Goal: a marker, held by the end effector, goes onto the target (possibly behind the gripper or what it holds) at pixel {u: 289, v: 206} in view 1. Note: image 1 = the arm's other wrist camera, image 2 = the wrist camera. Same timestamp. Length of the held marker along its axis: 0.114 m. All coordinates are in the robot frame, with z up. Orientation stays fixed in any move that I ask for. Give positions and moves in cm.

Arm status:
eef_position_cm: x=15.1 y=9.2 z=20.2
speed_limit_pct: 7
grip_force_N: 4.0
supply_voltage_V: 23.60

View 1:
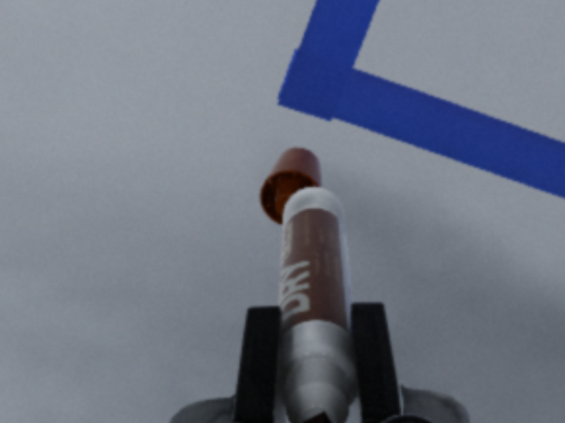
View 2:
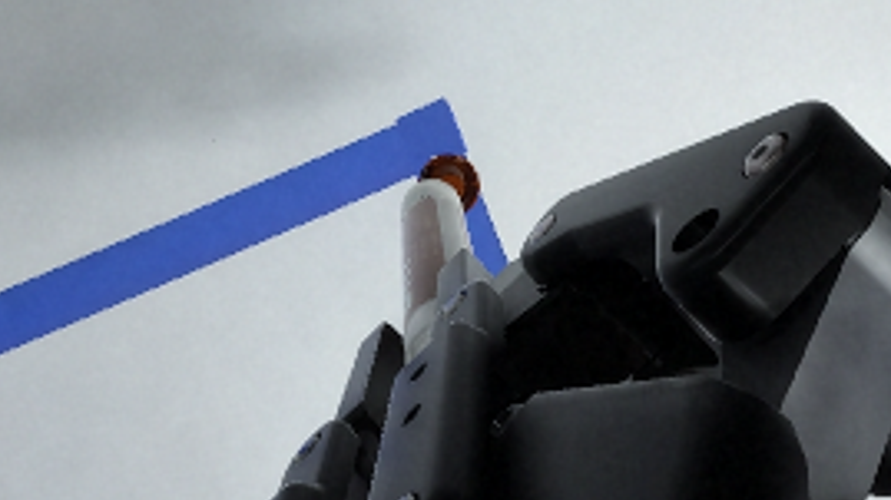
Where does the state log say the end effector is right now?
x=15.1 y=9.2 z=20.2

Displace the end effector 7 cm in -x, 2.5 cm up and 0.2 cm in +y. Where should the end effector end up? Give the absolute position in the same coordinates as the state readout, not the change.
x=8.1 y=9.4 z=22.7
